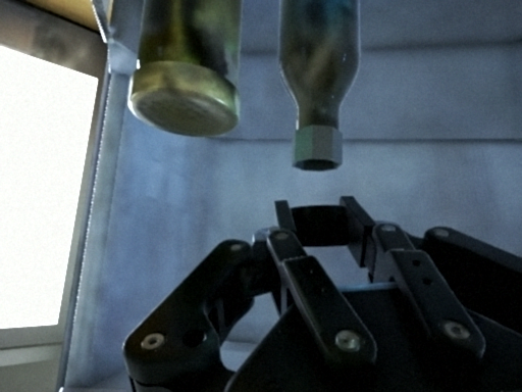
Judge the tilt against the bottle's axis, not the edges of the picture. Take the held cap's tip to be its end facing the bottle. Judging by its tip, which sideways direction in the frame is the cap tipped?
Left
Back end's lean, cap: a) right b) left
a
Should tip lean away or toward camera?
away
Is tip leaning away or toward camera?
toward
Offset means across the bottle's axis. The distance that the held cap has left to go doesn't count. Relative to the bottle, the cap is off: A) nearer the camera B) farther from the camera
B
